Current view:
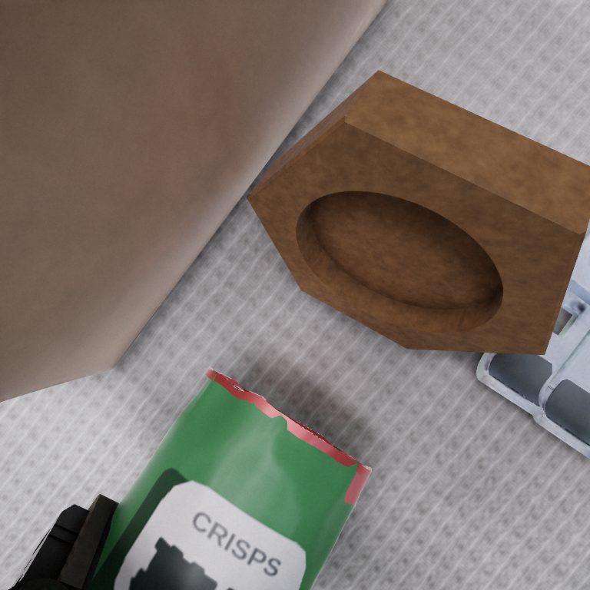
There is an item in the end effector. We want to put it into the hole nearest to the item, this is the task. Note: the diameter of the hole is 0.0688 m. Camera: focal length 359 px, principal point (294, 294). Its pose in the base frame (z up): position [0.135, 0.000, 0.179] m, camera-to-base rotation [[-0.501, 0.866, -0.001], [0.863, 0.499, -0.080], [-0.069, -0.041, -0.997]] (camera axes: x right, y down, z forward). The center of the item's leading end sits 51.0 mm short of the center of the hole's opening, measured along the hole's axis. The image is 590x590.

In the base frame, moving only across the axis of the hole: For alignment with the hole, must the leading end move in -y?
no
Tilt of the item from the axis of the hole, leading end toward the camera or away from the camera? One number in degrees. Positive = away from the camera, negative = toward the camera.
-6
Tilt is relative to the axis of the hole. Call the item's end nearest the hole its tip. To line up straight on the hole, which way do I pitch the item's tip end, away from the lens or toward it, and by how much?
Away from the lens, 6°
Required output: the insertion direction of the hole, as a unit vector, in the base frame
[-0.93, 0.00, -0.38]
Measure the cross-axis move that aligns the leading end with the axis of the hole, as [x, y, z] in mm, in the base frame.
[-12.2, 3.9, 29.7]
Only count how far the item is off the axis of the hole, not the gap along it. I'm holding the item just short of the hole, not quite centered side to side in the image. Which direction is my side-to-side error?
Leftward.
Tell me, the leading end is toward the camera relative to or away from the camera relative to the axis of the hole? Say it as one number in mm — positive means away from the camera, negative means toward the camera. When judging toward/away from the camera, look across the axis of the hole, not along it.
31.6
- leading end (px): (289, 413)
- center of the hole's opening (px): (386, 273)
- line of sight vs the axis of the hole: 58 degrees
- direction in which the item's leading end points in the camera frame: [0.52, -0.81, 0.27]
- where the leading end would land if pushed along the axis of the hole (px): (350, 301)
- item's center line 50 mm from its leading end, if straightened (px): (209, 560)
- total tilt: 6 degrees
